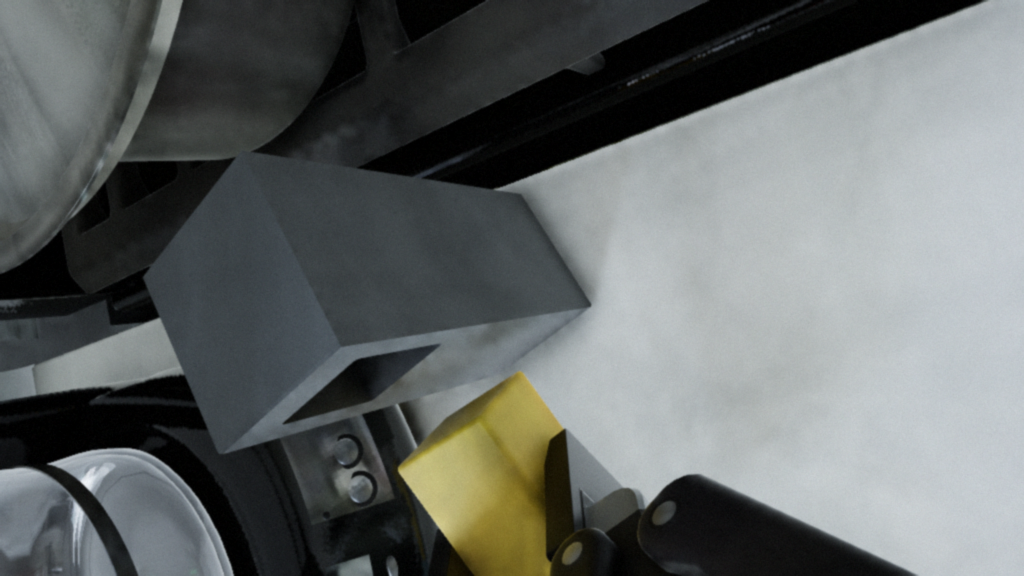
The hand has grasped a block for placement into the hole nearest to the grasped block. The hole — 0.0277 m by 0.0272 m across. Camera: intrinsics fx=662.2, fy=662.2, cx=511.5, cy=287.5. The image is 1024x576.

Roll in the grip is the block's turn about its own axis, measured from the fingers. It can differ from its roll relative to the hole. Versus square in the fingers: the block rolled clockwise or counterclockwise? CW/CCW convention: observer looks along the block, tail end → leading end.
counterclockwise
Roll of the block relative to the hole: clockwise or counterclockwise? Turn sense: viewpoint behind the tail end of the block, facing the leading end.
clockwise
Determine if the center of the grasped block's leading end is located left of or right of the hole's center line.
right
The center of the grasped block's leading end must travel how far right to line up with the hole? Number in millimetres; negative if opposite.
-15
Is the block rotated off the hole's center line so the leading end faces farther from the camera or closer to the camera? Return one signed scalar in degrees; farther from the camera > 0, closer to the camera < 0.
-14
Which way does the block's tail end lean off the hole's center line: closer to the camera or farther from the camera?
farther
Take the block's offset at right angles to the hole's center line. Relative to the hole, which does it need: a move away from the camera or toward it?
toward
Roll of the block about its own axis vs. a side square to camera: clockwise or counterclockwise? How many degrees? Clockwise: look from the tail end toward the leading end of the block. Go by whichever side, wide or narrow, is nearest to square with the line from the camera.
counterclockwise, 35°
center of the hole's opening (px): (365, 382)
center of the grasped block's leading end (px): (460, 416)
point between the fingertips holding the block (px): (531, 510)
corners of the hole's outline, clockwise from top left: (280, 425), (356, 359), (443, 342), (372, 400)
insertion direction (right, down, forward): [-0.50, -0.83, 0.26]
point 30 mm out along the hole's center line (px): (428, 507)
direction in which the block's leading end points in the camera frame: [-0.59, -0.81, -0.01]
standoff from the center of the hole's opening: 15 mm
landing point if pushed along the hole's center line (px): (429, 359)
